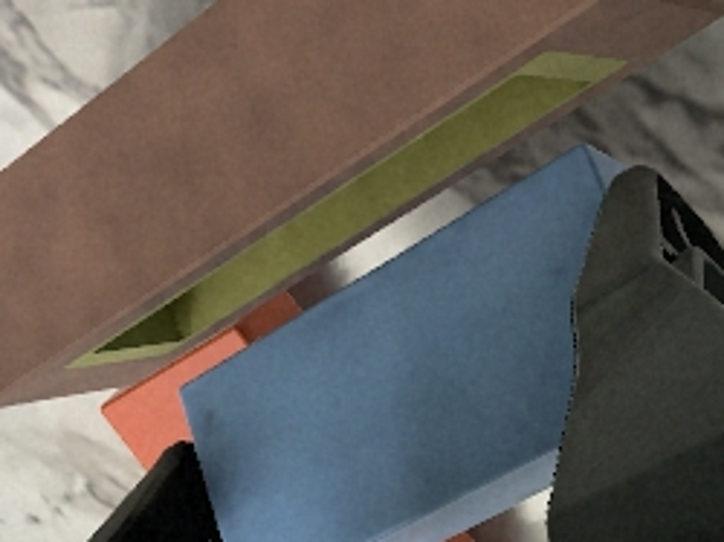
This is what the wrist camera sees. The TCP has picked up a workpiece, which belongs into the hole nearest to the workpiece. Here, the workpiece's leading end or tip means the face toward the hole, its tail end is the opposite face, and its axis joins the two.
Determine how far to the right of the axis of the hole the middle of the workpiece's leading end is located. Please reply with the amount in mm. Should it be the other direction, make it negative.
4.6

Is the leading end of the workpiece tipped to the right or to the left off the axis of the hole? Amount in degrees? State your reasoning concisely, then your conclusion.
Leading end at (398, 282)
20 mm back along its center line: (455, 436)
If it were straight, that would be at (467, 437)
The difference has a component of 10.9 px to the left
At about 8.77 px/mm, that's 10.9 / 8.77 = 1.2 mm
Its tail end leans asin(1.2 / 20) = 3° that way, so its leading end points to the right
So: 3 deg right

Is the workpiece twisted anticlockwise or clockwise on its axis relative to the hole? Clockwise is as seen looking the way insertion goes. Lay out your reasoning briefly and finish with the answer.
Across its leading end, its midline runs from (212, 393) to (611, 154)
Matched to the hole, that would run from (228, 395) to (598, 148)
So it's rolled about 6° clockwise
So: clockwise

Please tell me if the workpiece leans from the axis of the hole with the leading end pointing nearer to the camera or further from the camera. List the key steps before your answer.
If it were straight, the workpiece would be seen about 79° from end-on
It's seen about 68° from end-on
Its tail end leans 79 - 68 = 11° nearer to the camera, so its leading end points further from the camera
So: further

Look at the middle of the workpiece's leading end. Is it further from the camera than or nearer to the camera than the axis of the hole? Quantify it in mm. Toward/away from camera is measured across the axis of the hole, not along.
21.0 mm further

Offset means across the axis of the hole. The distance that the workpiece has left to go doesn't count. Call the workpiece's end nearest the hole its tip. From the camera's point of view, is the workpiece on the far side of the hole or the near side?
The far side
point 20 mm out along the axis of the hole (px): (403, 398)
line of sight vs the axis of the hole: 76 deg
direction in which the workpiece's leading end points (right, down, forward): [-0.31, -0.86, 0.41]
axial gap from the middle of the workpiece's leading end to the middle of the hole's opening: 4.5 mm
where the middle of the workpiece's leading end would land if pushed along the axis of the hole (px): (382, 248)
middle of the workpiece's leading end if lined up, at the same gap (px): (344, 263)
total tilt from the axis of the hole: 11 deg
